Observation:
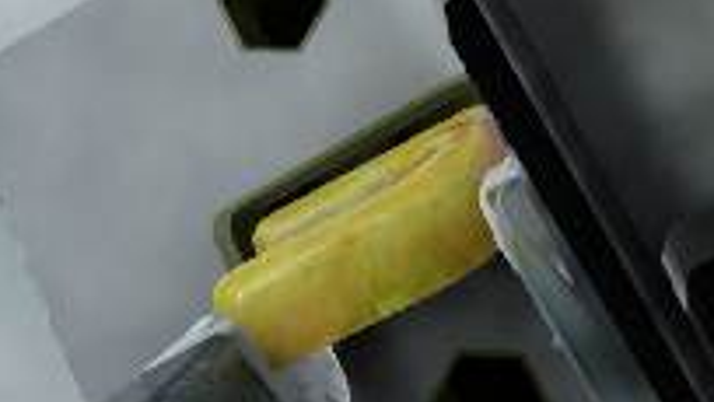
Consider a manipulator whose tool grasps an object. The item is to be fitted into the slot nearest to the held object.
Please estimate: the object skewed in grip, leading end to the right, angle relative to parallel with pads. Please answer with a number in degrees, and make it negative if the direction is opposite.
1
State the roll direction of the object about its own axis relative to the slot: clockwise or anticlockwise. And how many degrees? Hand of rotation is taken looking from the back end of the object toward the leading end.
Clockwise, 1 degree
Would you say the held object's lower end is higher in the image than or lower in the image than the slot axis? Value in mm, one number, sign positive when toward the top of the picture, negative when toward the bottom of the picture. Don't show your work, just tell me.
0.3
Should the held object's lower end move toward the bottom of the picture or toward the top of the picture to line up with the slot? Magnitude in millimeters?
Down, 0.3 mm
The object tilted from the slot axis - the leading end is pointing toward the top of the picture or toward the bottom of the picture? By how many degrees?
Up, 13 degrees
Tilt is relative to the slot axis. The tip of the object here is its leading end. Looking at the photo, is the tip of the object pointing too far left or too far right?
It's pointing too far left.
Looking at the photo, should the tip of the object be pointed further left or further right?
It should be pointed further right.
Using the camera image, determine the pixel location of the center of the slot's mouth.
[375, 195]
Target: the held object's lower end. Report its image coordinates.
[390, 192]
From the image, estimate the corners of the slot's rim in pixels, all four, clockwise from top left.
[221, 217], [478, 71], [536, 171], [272, 321]
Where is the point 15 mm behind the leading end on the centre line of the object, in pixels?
[370, 243]
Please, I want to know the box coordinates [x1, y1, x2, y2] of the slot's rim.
[221, 71, 536, 321]
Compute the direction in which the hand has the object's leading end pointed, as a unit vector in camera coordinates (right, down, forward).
[0.13, -0.01, 0.99]
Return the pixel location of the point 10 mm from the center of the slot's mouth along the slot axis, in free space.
[356, 199]
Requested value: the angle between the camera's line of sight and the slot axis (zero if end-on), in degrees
10 degrees
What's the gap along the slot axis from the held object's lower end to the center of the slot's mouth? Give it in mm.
Can't tell exactly from nearly end-on: probably 0 to 5 mm. A side view would settle it.
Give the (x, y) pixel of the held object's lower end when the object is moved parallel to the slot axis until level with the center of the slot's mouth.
[393, 192]
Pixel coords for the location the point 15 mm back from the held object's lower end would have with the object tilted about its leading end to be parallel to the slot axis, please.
[361, 199]
